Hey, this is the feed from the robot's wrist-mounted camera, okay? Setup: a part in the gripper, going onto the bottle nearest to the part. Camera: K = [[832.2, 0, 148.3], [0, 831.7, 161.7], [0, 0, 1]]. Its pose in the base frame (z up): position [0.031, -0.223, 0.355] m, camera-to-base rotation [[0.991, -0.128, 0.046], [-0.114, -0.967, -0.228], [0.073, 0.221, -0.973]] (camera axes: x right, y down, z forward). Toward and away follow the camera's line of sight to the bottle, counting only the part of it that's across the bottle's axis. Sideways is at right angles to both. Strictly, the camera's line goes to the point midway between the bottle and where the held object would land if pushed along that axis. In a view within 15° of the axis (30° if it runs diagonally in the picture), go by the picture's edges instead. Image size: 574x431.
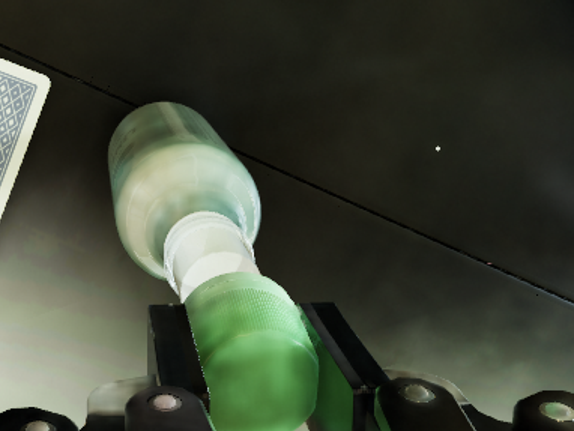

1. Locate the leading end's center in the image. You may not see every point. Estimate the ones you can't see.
[235, 325]
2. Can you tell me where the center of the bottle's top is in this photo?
[222, 291]
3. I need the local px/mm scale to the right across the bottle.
4.0
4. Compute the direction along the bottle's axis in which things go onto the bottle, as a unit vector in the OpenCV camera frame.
[-0.07, -0.22, 0.97]
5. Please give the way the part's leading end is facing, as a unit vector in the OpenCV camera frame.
[-0.07, -0.34, 0.94]
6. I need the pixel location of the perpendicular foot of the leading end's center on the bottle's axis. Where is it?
[247, 351]
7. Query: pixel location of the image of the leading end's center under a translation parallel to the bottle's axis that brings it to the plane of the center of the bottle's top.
[211, 269]
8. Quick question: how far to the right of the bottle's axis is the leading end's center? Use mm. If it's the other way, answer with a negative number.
-0.2
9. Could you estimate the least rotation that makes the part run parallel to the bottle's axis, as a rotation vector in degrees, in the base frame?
[-7, 1, 0]
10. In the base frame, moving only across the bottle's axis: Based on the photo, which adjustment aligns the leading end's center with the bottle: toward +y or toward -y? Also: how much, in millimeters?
-y, 6.2 mm
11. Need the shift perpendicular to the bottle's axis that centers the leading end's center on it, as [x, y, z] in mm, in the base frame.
[2.0, -6.2, 0.0]
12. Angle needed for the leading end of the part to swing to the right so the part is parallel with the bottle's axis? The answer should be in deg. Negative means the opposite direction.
-3
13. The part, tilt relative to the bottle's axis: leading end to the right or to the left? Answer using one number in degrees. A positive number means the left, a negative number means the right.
-3
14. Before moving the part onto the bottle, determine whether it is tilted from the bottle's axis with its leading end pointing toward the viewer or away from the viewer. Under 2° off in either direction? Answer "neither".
Toward
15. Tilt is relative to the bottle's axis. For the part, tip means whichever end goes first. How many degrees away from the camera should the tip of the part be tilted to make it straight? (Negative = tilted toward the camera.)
7°
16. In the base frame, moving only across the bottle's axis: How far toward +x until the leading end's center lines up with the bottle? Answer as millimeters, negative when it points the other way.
+2.0
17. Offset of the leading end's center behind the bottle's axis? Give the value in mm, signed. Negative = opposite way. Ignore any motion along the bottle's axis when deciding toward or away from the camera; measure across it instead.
-6.5
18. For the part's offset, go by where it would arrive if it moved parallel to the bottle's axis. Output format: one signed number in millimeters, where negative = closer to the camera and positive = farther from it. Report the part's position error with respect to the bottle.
-6.5
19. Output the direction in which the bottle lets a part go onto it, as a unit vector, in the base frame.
[0.00, 0.00, -1.00]
